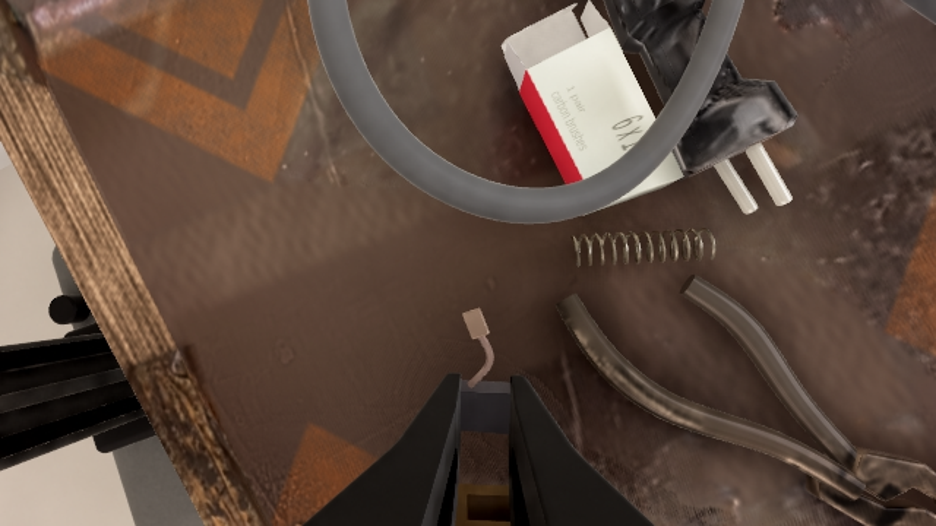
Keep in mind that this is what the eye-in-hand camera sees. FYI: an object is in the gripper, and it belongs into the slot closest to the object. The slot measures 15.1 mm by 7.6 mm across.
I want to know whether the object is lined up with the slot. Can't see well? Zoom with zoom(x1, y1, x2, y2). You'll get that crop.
zoom(340, 246, 620, 526)
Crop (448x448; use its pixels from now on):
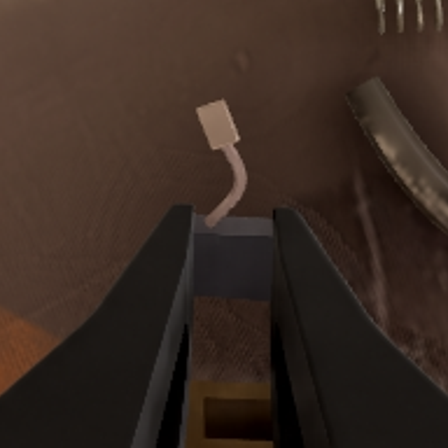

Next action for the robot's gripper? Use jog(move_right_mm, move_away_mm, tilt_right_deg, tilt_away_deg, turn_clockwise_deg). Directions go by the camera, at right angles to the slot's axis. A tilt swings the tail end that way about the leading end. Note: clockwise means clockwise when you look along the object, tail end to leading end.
jog(3.2, -1.7, 1, -4, -5)

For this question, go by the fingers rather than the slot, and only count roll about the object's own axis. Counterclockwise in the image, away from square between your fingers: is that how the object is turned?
No

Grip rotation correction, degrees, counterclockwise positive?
+6°

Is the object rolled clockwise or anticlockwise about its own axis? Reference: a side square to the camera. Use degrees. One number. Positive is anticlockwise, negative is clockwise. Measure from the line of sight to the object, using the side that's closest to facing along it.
-6
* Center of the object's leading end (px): (232, 289)
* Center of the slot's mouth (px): (253, 419)
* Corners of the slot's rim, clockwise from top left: (203, 397), (303, 401), (306, 442), (200, 438)
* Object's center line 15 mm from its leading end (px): (231, 192)
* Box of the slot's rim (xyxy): [200, 397, 306, 442]
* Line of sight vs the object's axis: 56 degrees
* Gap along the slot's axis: 22 mm
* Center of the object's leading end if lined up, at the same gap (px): (255, 298)
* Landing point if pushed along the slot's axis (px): (231, 409)
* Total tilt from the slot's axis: 4 degrees
